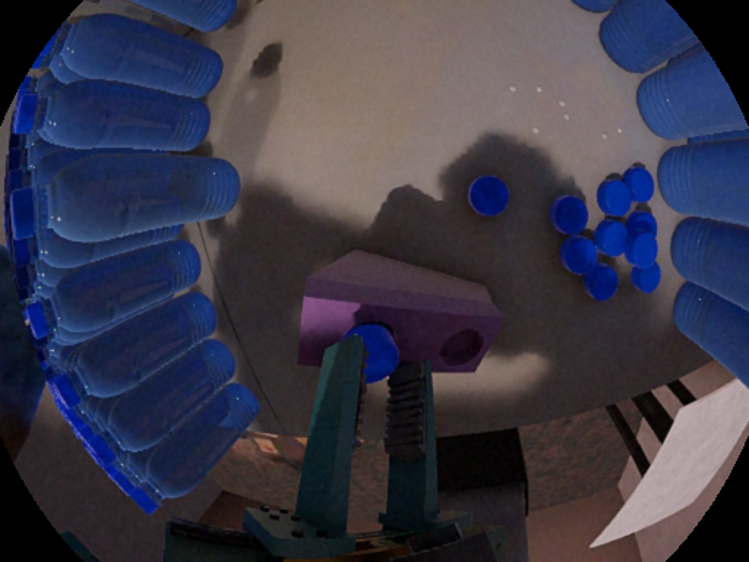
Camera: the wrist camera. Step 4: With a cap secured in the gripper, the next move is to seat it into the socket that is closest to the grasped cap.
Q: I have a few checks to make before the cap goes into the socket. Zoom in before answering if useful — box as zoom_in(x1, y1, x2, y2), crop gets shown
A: zoom_in(290, 260, 440, 410)
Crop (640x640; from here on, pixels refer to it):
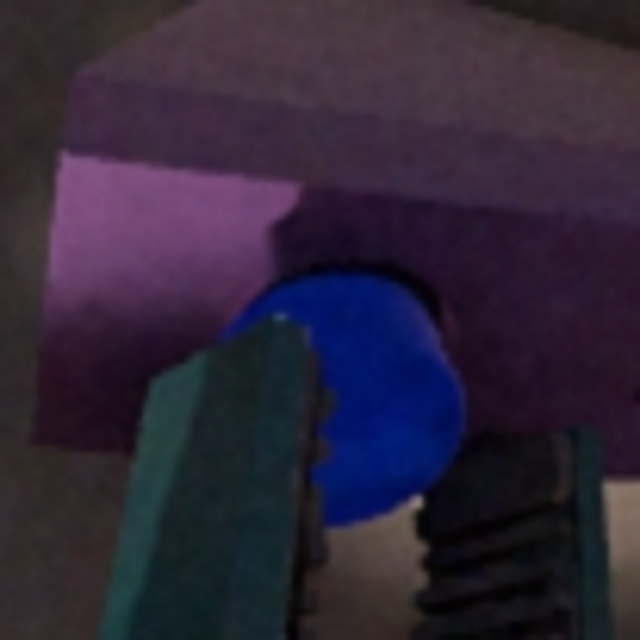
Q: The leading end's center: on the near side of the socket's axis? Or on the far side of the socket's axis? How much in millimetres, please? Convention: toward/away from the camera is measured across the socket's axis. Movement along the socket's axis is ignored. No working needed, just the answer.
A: 3.4 mm to the near side
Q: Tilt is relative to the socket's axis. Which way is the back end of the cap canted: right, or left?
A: It's canted right.
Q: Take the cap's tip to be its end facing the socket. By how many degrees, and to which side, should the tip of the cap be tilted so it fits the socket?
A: 8° to the right
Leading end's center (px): [322, 371]
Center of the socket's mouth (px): [341, 354]
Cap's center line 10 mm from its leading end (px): [344, 426]
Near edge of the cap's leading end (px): [304, 278]
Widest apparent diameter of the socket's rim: 233 px
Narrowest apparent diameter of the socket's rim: 173 px
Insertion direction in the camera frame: [-0.14, -0.48, 0.86]
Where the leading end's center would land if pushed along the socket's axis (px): [316, 338]
